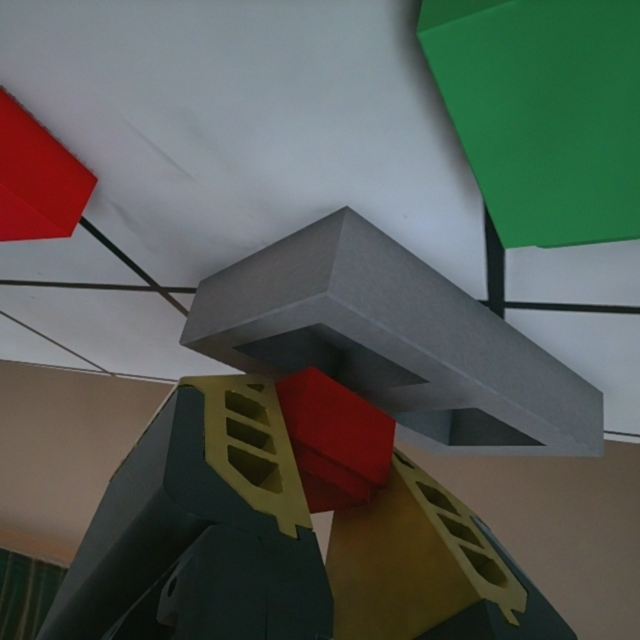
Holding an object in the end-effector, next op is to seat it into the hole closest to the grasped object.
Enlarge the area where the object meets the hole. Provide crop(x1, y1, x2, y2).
crop(150, 180, 480, 510)
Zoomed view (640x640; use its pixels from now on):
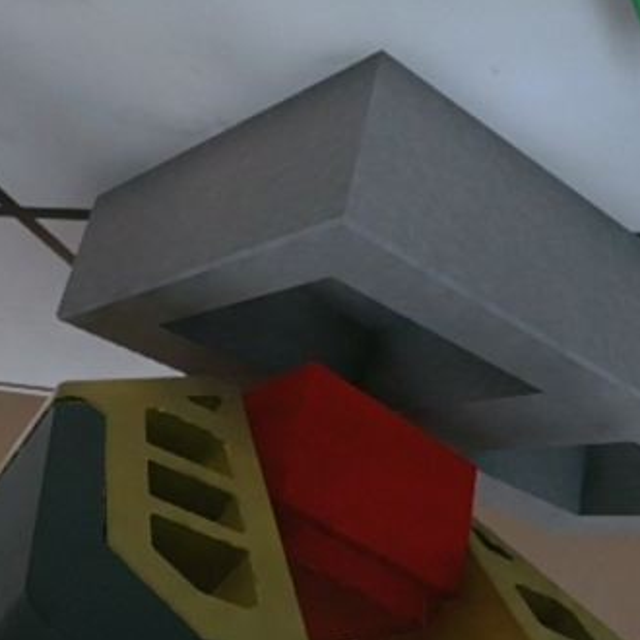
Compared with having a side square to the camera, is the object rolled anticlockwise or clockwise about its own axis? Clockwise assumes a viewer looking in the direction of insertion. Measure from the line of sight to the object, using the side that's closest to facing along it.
Clockwise
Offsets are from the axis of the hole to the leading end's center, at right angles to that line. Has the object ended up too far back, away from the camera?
Yes
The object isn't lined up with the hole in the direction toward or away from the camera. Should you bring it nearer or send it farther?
Nearer
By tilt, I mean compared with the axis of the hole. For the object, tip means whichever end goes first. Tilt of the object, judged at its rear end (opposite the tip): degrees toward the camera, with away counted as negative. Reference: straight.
13°
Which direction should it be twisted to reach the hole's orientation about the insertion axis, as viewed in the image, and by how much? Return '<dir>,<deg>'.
clockwise,2
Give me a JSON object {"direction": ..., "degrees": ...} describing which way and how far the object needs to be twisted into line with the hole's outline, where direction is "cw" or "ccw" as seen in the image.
{"direction": "cw", "degrees": 2}
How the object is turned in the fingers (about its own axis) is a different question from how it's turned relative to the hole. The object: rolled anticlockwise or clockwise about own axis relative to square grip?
Clockwise
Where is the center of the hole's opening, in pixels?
(345, 358)
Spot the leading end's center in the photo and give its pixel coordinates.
(324, 443)
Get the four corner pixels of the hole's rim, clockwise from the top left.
(156, 325), (331, 275), (546, 393), (355, 415)
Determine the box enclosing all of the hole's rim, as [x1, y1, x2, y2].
[156, 275, 546, 415]
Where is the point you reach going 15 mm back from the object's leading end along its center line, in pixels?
(303, 540)
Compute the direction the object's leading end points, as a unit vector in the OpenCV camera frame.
[0.19, -0.78, 0.59]
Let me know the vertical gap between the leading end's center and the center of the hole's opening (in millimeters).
7.1 mm
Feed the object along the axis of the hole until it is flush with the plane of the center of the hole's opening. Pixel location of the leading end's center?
(334, 397)
